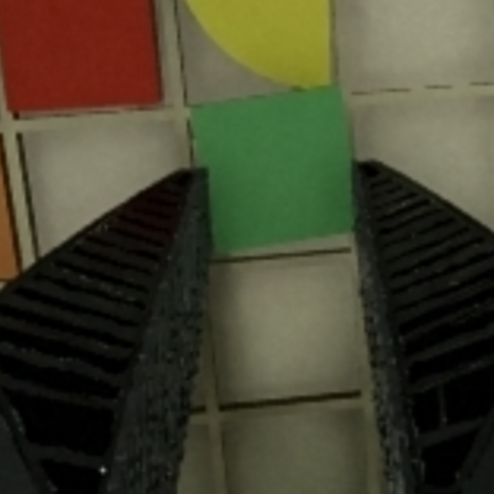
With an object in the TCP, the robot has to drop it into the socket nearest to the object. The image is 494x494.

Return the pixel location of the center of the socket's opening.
x=270, y=187
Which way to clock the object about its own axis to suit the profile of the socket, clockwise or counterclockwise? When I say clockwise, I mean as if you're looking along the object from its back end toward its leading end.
Clockwise
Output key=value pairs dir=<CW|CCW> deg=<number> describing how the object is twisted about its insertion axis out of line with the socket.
dir=CCW deg=4.5
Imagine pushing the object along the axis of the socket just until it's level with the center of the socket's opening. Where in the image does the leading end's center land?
x=279, y=163
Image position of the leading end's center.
x=278, y=165
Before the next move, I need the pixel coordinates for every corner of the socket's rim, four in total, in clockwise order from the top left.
x=185, y=117, x=341, y=106, x=352, y=253, x=201, y=265
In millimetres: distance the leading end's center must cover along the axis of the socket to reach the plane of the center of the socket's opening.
Unclear from nearly end-on: probably 0 to 14 mm. A look from the side would settle it.
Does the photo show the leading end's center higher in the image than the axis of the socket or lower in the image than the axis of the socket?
Higher
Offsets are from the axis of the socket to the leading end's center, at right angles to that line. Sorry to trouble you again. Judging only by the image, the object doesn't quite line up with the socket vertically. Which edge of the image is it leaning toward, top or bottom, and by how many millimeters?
Top, 4.3 mm
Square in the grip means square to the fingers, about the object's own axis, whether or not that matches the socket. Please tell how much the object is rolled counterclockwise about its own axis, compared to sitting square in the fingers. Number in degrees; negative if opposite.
6.1
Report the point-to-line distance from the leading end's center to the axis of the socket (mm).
4.6 mm
